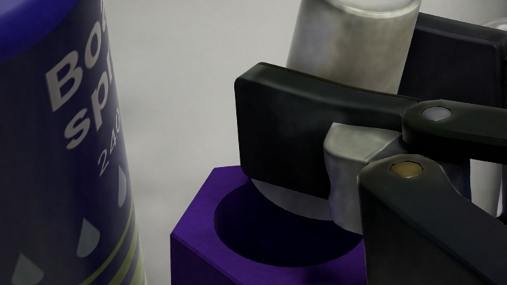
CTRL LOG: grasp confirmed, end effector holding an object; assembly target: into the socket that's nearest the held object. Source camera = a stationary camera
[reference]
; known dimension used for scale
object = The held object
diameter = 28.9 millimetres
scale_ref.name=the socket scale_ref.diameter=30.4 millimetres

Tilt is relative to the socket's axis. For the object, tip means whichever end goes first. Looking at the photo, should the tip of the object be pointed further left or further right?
It should be pointed further right.
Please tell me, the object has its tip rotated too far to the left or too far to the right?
Too far to the left.
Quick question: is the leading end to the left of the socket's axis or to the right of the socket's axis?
Right
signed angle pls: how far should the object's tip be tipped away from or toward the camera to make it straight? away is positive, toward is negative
-6°
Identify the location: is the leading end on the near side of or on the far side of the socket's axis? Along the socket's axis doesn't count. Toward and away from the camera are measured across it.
Far side
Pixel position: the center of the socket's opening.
(290, 219)
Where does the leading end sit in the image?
(318, 172)
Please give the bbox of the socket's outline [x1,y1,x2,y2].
[213, 176, 367, 266]
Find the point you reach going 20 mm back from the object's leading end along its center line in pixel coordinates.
(337, 94)
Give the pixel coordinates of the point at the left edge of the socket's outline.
(213, 217)
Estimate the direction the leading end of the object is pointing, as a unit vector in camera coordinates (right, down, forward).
[-0.19, 0.72, 0.67]
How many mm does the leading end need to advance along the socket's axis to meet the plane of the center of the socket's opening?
6.3 mm
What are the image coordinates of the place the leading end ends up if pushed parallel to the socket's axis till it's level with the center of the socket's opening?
(317, 197)
